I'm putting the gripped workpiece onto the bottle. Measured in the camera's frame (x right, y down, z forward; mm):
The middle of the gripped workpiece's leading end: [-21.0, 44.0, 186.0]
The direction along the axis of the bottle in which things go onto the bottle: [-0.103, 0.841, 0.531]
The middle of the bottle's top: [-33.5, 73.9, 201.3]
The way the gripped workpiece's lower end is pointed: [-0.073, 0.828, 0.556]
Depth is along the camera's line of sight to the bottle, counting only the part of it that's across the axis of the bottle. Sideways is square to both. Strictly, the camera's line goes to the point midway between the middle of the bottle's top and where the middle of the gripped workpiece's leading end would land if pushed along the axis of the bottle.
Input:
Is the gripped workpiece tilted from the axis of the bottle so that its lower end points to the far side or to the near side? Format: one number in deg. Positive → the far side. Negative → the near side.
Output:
+1.4

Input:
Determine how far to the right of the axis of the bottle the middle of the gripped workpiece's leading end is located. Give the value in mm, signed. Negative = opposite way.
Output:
+9.2

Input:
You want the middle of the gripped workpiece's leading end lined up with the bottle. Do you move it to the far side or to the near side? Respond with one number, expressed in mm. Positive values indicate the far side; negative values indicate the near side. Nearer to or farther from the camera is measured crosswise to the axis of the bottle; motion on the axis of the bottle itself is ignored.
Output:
-2.3

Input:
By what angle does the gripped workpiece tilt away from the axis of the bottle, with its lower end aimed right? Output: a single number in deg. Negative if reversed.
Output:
+1.8
